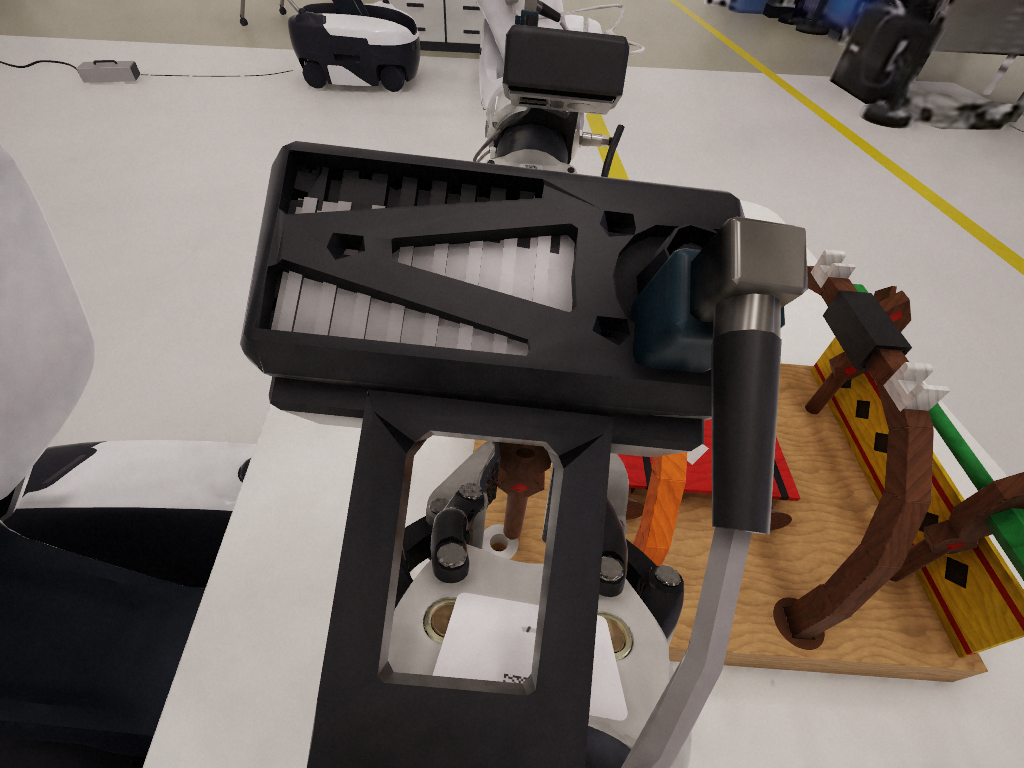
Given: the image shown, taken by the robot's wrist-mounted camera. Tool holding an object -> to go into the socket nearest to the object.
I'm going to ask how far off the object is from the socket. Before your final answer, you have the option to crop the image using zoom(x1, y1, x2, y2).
zoom(470, 470, 570, 570)
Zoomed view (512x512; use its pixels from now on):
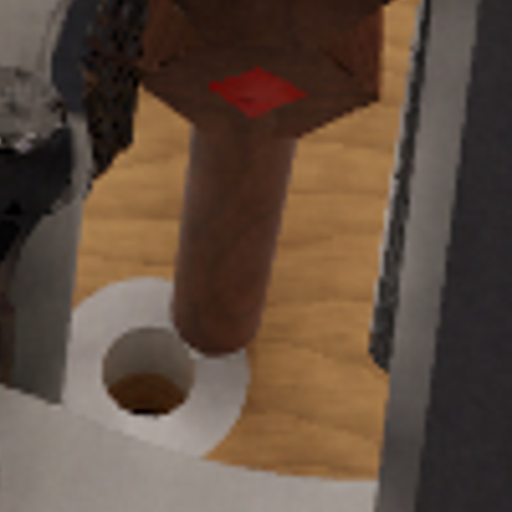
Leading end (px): [214, 322]
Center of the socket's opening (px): [149, 371]
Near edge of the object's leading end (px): [210, 361]
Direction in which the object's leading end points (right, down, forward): [-0.06, 0.61, 0.79]
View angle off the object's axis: 20°
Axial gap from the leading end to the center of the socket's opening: 5.7 mm
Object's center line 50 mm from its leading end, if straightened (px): [244, 108]
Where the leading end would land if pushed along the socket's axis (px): [211, 343]

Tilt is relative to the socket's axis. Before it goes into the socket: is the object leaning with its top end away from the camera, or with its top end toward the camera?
toward

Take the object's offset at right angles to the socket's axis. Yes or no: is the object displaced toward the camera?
No

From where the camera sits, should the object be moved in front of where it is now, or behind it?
in front

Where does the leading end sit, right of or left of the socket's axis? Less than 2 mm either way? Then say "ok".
Right

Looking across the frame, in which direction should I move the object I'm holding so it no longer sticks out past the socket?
To the left.
